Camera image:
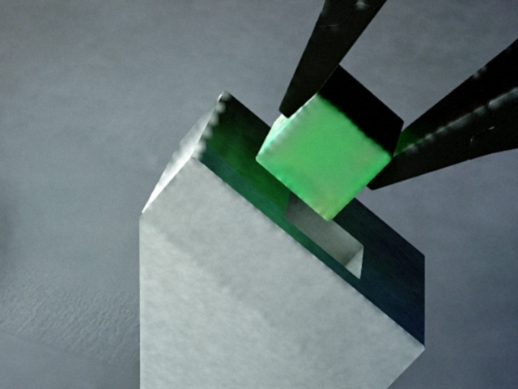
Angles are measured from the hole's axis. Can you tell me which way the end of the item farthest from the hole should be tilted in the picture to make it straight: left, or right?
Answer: Left

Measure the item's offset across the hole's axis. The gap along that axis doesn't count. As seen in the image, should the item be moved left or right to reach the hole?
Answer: Right

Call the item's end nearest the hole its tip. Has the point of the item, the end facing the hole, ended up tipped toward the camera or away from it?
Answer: Away from it

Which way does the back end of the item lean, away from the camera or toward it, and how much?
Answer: Toward the camera, 9.2 degrees.

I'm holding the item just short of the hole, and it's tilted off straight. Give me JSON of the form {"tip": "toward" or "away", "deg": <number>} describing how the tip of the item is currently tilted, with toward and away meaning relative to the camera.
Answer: {"tip": "away", "deg": 9.2}
